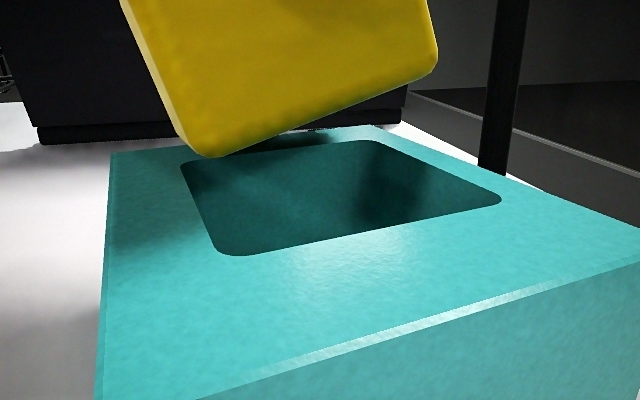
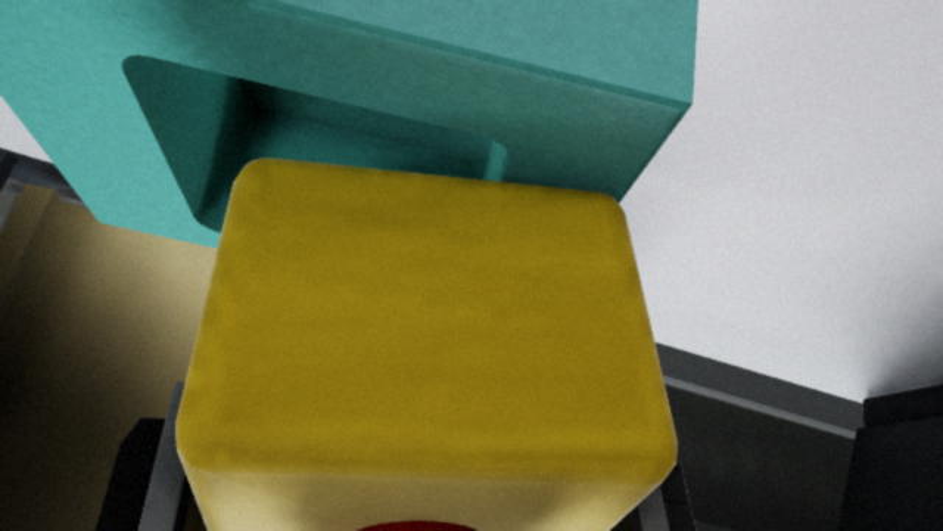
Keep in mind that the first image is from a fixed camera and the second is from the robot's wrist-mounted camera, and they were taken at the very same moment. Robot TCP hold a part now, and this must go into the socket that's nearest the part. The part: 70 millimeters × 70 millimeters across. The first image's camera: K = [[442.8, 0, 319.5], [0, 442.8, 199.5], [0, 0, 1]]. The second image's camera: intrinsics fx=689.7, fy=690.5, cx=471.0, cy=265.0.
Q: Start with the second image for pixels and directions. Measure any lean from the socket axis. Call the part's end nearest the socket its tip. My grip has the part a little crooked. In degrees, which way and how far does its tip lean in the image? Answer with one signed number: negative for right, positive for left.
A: 8°

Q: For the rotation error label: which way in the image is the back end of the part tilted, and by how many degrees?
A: Right, 8°

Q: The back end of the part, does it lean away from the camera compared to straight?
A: No

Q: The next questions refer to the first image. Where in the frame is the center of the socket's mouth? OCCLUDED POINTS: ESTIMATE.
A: [321, 178]

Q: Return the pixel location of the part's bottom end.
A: [294, 114]

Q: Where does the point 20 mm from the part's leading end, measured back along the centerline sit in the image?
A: [272, 51]

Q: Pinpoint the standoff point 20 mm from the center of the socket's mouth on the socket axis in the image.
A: [320, 107]

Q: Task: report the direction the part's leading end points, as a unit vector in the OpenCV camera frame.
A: [0.32, 0.90, 0.30]

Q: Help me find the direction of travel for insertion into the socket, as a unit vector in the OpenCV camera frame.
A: [0.02, 0.93, 0.37]

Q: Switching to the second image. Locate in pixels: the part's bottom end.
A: [418, 277]

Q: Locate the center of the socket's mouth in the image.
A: [326, 194]

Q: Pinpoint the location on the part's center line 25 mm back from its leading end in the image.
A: [417, 382]

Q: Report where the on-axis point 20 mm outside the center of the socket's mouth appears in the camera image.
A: [301, 276]

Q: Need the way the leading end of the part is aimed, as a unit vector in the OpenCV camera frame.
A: [-0.04, -0.79, 0.61]

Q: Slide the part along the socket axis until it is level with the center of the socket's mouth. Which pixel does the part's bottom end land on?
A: [431, 220]

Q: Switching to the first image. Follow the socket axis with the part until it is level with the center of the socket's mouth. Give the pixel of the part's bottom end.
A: [296, 157]

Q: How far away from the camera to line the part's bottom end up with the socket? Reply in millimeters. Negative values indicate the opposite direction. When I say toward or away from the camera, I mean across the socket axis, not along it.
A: -22

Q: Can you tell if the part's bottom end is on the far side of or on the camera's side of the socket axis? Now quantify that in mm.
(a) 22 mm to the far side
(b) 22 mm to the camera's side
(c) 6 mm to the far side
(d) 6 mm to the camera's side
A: a
